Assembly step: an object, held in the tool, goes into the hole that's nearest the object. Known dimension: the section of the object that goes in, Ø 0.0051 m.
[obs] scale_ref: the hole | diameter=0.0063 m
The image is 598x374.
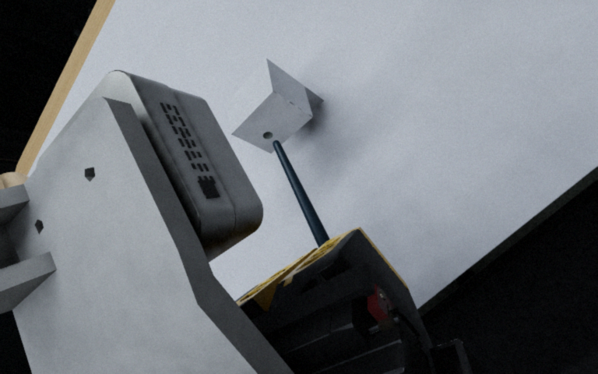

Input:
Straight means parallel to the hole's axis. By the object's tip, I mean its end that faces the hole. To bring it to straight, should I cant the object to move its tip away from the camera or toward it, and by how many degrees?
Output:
Tip away from the camera, 12°
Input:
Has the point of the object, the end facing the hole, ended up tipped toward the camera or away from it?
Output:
Toward the camera
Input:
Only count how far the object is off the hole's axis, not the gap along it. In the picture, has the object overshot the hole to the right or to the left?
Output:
It has overshot to the right.
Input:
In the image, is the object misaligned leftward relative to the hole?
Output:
No
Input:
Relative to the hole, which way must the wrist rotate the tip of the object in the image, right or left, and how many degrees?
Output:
Right, 14 degrees
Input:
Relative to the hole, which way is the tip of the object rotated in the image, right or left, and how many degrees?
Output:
Left, 14 degrees
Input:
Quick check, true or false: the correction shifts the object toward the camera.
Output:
False
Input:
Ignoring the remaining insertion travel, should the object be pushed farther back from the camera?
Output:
Yes.
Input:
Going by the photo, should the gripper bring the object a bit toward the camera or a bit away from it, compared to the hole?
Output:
A bit away from the camera, 3.6 mm.
